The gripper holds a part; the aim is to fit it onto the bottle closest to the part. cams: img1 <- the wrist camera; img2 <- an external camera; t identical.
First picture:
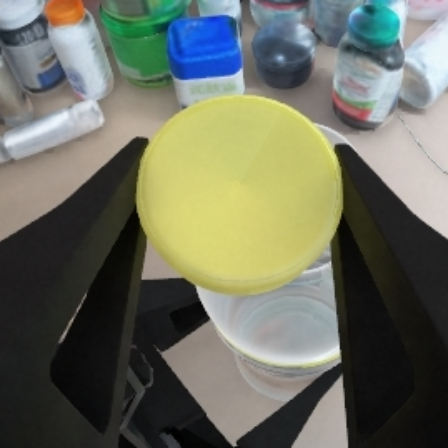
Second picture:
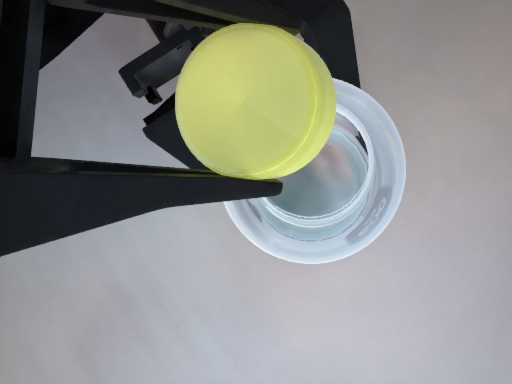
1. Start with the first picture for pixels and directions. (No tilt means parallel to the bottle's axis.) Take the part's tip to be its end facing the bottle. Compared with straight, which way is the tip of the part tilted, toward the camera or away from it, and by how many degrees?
Away from the camera, 14°

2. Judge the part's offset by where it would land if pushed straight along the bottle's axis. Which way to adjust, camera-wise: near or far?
Far.

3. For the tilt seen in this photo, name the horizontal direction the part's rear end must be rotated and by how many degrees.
Left, 5°

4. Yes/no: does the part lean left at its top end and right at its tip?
no

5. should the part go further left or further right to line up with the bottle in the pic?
further right
